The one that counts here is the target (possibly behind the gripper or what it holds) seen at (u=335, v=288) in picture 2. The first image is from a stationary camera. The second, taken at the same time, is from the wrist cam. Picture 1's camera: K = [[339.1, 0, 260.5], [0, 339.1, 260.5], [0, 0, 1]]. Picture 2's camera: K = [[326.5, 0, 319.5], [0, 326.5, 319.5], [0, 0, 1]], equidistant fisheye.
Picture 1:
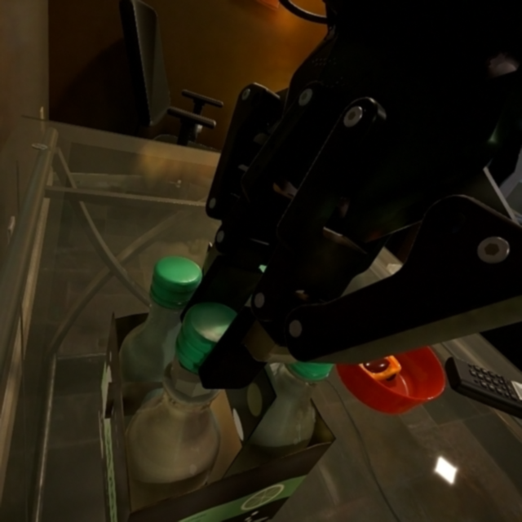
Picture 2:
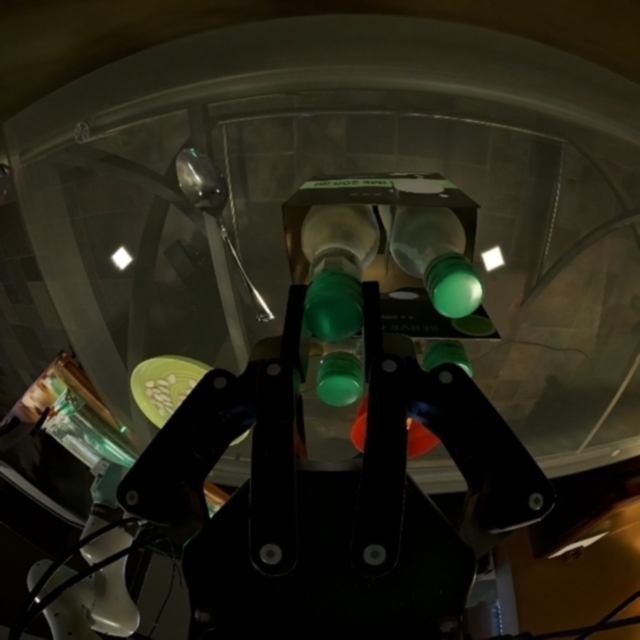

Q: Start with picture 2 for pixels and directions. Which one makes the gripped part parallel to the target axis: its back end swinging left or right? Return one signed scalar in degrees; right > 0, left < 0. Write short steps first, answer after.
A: Leading end at (335, 294)
10 mm back along its center line: (335, 307)
If it were straight, that would be at (335, 306)
The difference has a component of 0.3 px right
At about 2.48 px/mm, that's 0.3 / 2.48 = 0.1 mm
Its back end leans asin(0.1 / 10) = 1° that way, so its leading end points left
=> -1
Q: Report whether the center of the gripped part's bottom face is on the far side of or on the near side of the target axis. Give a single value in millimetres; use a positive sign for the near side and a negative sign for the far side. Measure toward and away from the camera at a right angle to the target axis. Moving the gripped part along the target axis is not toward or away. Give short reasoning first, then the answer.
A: Picture 2: leading end at (335, 294), target at (335, 288)
Picture 1: leading end at (204, 351), target at (200, 354)
Let g be the gap along the axis, d the offset away from picture 2's camera, and s the offset to the right in picture 2
s ≈ 0.5 mm
In picture 2 it looks 2.2 mm out along the axis: 0.47 g + 0.88 d = 2.2
In picture 1 it looks 1.9 mm out along the axis: 0.66 g + 0.28 d + 0.7 s = 1.9
Solving: g = 1.7 mm, d = 1.6 mm
=> -1.6
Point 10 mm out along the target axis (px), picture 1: (205, 338)
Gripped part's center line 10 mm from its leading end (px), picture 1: (211, 334)
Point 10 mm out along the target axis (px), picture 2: (334, 300)
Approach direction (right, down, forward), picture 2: [0.08, -0.55, 0.83]
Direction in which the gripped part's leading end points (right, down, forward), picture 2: [0.07, -0.61, 0.79]
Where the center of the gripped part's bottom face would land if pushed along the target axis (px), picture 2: (336, 292)
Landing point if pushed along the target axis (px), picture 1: (204, 353)
